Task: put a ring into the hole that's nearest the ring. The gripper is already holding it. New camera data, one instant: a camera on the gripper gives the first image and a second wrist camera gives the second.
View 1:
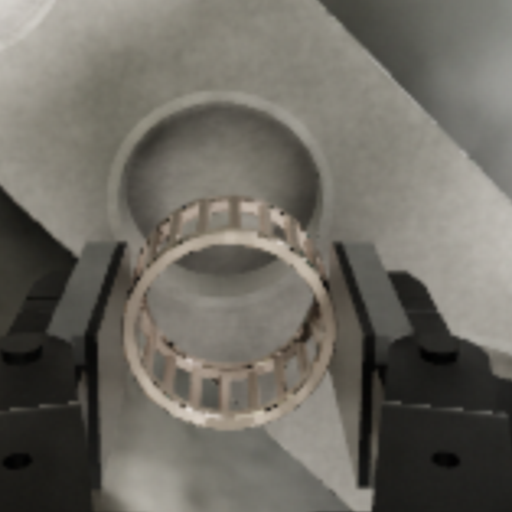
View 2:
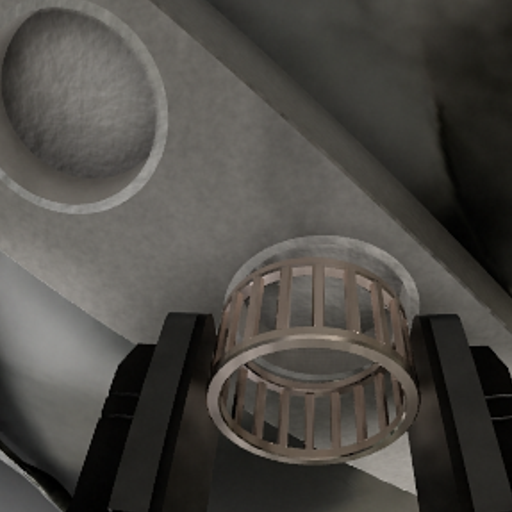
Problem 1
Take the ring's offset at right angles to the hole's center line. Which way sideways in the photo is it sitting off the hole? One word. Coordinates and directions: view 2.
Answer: left
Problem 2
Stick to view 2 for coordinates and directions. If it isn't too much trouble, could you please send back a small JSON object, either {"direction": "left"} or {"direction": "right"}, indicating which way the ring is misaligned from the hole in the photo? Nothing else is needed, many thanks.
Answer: {"direction": "left"}
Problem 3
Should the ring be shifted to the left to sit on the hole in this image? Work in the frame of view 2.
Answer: No
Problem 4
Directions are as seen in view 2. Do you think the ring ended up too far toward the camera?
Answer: Yes
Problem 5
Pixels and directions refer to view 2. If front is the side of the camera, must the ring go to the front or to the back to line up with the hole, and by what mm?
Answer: To the back, 11 mm.
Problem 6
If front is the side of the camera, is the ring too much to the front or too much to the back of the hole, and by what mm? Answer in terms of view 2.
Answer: Too much to the front, 11 mm.
